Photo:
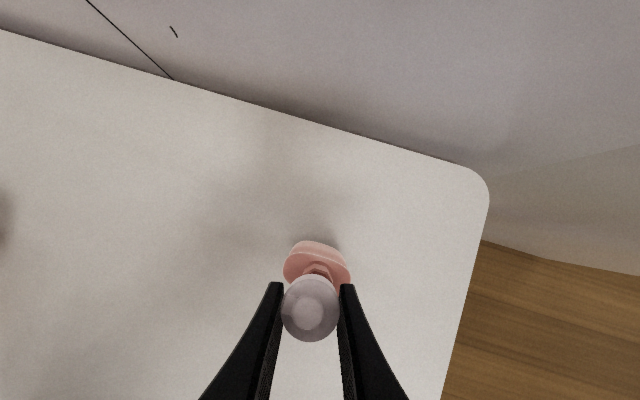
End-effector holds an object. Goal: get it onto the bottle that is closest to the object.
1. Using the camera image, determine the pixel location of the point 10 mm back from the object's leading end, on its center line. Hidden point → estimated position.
[310, 307]

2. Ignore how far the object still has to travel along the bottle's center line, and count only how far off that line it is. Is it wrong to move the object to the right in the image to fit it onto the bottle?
No

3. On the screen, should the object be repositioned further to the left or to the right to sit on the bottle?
It should be repositioned further to the right.

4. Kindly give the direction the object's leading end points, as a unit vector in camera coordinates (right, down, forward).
[0.01, 0.14, 0.99]

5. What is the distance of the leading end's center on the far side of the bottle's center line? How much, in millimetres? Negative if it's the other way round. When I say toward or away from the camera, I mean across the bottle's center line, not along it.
0

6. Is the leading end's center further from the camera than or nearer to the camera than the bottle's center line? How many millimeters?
0 mm

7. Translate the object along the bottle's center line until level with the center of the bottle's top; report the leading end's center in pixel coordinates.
[313, 285]

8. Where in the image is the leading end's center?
[311, 300]

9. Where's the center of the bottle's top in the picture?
[316, 285]

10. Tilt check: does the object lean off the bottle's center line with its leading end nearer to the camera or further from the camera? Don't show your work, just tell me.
further

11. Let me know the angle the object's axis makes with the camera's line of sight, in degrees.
16.1

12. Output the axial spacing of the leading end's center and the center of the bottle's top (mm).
23
